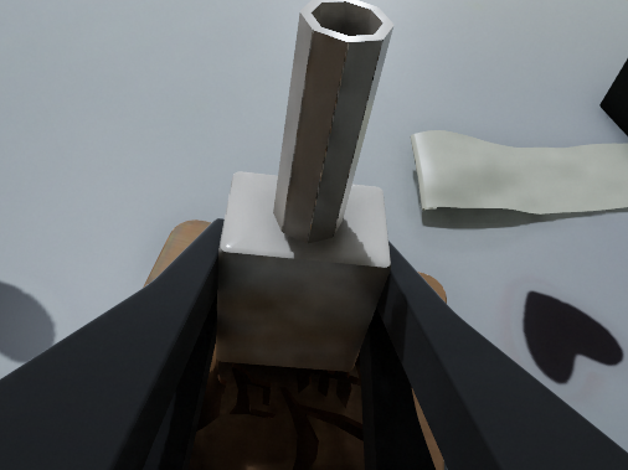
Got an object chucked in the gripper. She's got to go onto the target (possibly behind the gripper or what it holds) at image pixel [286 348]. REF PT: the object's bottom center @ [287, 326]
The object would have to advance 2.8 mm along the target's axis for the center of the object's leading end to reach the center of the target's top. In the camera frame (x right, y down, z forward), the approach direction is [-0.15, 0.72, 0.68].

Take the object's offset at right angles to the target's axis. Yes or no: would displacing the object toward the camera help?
Yes

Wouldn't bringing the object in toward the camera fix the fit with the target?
Yes

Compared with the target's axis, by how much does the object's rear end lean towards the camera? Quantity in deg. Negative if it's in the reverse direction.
-0.3

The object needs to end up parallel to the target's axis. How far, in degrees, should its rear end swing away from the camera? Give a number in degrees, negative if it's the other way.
-0.3

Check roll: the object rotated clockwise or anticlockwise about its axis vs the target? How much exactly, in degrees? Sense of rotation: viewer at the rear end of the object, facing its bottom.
9.7° anticlockwise

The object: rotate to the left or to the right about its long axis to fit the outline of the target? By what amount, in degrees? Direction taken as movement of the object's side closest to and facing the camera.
9.7° left

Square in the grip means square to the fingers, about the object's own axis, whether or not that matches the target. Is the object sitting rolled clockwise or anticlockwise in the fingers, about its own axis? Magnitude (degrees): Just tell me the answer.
0.6° anticlockwise

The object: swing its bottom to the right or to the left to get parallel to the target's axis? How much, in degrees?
0.1° left

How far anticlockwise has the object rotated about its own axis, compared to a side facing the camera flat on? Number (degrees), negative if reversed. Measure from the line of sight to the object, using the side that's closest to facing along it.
6.7

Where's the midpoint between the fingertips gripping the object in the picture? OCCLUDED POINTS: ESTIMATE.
[298, 249]

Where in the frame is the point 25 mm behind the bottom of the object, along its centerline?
[300, 259]

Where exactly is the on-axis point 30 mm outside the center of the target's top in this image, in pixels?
[303, 269]

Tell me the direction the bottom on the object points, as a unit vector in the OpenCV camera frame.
[-0.15, 0.72, 0.67]

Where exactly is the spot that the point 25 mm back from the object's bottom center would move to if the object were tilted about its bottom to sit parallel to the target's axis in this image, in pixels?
[300, 259]

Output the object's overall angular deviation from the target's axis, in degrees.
0.3
